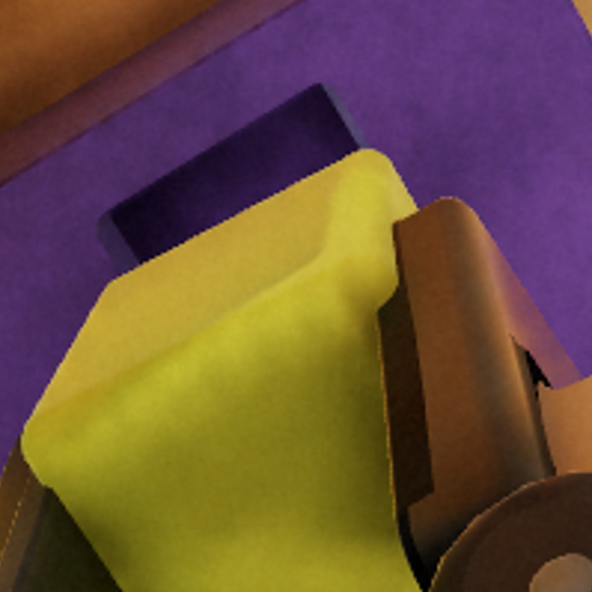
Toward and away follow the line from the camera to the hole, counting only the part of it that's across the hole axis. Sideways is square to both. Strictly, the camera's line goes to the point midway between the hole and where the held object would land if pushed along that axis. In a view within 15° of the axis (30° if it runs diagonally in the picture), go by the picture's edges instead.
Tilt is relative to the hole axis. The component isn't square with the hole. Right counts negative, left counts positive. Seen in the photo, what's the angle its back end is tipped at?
13.2°
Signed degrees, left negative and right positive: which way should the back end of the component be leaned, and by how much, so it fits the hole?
+13.2°
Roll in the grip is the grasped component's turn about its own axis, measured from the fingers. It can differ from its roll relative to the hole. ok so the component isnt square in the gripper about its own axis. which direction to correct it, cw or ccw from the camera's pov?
ccw
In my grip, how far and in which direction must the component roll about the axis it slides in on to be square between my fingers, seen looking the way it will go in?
2.2° counterclockwise
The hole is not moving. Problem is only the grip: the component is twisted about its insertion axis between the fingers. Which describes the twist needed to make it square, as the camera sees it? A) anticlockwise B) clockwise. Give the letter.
A
